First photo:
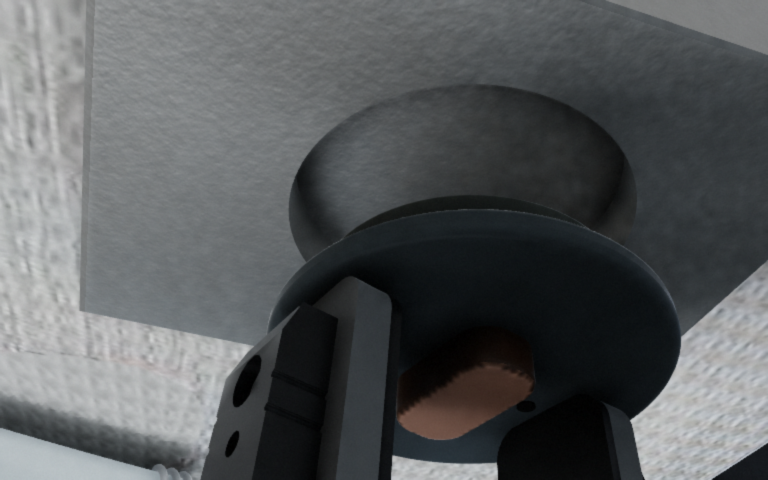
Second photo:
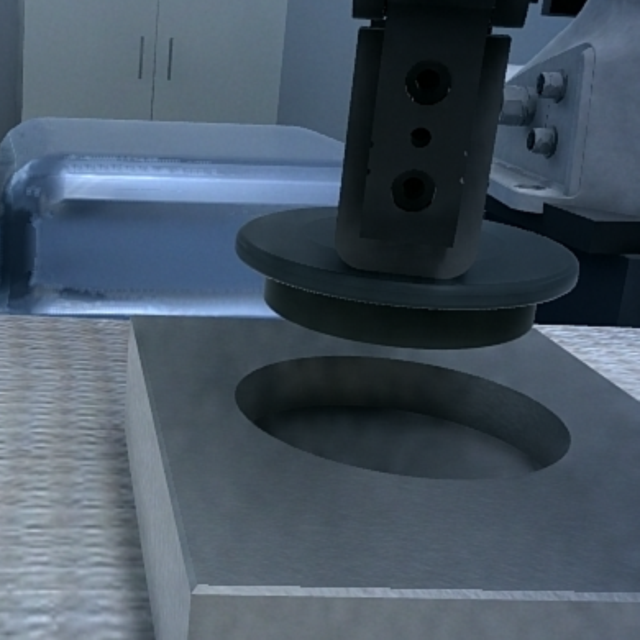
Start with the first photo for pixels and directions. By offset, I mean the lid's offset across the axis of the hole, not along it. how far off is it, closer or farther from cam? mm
closer, 3.9 mm
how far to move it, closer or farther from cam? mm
farther, 3.9 mm
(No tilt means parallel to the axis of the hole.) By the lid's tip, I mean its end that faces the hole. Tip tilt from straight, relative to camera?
1.6° away from the camera.
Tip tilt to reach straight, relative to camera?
1.6° toward the camera.
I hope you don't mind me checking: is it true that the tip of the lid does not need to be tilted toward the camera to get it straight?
No
